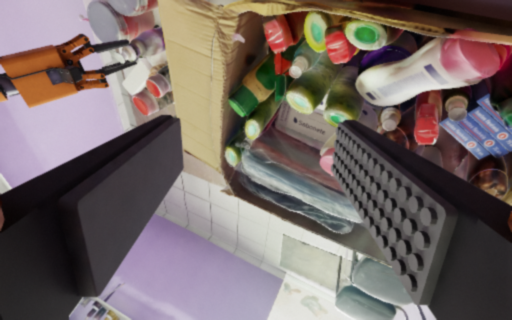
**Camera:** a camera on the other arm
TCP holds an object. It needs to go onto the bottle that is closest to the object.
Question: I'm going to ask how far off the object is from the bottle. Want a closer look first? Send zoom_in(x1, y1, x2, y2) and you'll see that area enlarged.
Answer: zoom_in(70, 10, 170, 110)
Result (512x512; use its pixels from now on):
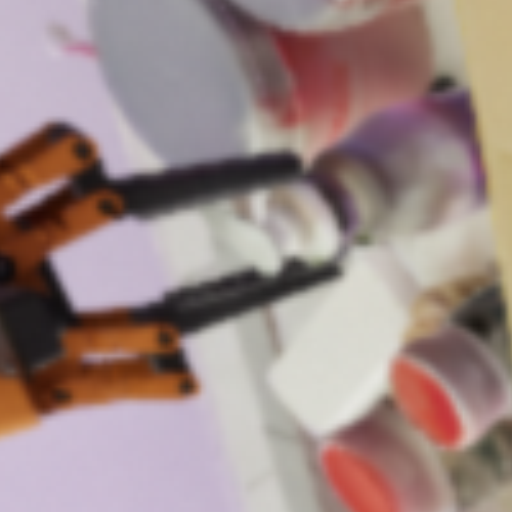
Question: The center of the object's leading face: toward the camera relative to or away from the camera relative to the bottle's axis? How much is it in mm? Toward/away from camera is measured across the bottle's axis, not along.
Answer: Hard to tell from this view: somewhere between 8.0 mm toward and 6.0 mm away. A closer look or another angle would help.
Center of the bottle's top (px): (324, 209)
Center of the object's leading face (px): (310, 217)
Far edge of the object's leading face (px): (289, 225)
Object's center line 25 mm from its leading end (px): (260, 241)
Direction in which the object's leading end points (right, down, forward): [0.48, -0.62, 0.63]
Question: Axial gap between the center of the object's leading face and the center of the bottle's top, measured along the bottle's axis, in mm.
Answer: Unclear from this far: about 0 to 15 mm. A closer look would help.
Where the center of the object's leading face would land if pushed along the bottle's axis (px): (325, 211)
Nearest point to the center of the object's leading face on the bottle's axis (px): (309, 215)
